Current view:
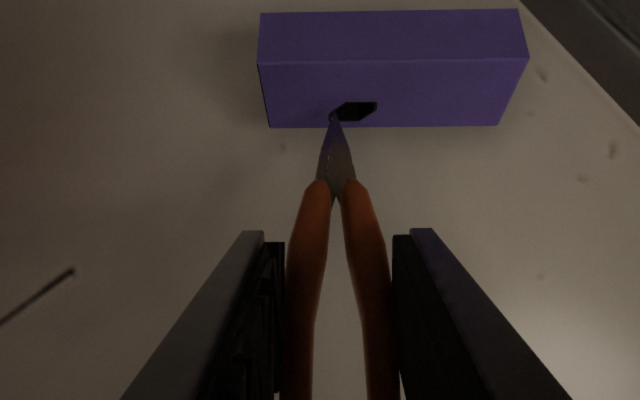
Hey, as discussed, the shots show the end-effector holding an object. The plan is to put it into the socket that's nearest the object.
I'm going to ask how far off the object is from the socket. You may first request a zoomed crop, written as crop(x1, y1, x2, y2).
crop(210, 30, 410, 230)
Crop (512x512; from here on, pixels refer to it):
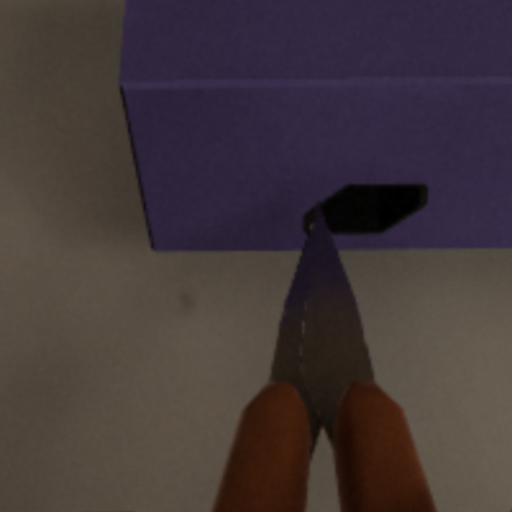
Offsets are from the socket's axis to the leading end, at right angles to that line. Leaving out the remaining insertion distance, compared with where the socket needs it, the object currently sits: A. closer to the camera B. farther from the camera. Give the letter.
A
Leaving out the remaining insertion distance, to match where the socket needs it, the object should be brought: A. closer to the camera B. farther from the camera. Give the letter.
B
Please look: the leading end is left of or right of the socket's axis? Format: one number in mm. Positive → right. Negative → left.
-5
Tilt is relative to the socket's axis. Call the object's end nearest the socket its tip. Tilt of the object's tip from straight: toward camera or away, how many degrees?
Away, 14°
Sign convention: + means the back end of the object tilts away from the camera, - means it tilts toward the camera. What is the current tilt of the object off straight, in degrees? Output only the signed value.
-14
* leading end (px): (317, 207)
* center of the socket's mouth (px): (364, 209)
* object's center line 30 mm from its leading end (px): (322, 440)
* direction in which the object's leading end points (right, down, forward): [0.00, -0.75, 0.66]
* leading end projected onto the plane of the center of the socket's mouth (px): (316, 177)
